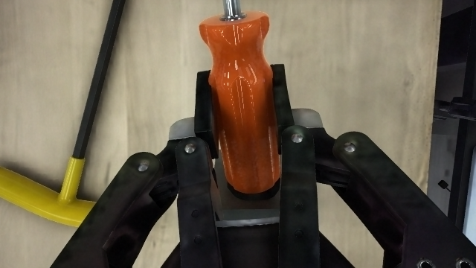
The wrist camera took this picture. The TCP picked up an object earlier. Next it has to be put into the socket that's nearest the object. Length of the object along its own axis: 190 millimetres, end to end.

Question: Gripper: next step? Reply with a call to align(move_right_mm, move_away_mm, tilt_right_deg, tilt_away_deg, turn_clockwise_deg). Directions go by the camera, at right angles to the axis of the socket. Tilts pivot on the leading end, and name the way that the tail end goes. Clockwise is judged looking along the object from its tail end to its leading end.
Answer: align(0.2, 0.0, 5, 1, 0)

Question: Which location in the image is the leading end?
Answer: [253, 179]

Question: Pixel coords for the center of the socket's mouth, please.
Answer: [254, 182]

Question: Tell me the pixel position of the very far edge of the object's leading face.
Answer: [253, 165]

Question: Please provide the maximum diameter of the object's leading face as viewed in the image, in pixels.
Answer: 48 px

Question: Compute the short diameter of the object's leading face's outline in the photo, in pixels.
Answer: 30 px

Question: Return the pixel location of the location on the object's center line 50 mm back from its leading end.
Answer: [243, 95]

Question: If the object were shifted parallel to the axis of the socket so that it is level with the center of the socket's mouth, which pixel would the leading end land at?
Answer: [253, 182]

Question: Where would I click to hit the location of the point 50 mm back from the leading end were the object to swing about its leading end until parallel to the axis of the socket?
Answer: [253, 94]
